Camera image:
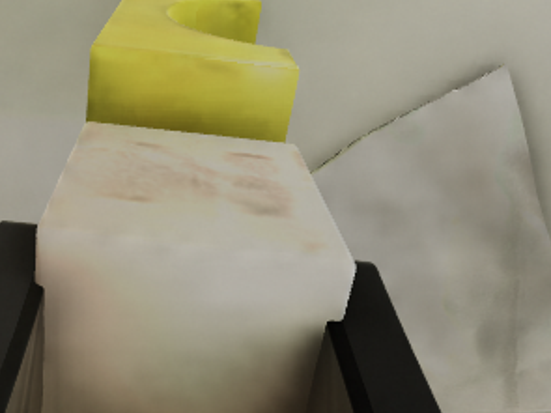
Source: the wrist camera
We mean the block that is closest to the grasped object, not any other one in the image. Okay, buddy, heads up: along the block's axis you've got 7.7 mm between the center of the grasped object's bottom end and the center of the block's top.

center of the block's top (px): x=181, y=150
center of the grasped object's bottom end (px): x=177, y=224
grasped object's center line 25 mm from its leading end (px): x=176, y=348
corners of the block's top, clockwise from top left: x=89, y=42, x=301, y=66, x=264, y=247, x=78, y=221
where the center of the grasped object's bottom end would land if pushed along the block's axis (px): x=179, y=197
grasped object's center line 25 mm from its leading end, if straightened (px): x=170, y=356
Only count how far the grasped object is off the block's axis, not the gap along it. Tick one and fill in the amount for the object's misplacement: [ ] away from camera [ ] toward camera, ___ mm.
Away from camera, 8.0 mm
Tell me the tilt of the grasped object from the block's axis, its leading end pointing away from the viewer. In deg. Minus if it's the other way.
2
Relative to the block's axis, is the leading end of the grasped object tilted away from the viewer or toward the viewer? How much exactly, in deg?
away, 2°
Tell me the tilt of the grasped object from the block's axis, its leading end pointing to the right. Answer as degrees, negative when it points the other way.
-1
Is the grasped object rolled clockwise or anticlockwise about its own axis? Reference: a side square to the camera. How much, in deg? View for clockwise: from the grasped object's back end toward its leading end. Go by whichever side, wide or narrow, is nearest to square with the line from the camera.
clockwise, 6°
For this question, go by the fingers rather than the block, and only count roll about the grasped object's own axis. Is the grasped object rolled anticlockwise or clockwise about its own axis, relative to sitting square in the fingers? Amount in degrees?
clockwise, 1°
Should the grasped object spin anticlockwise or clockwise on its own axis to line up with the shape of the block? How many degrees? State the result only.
0°
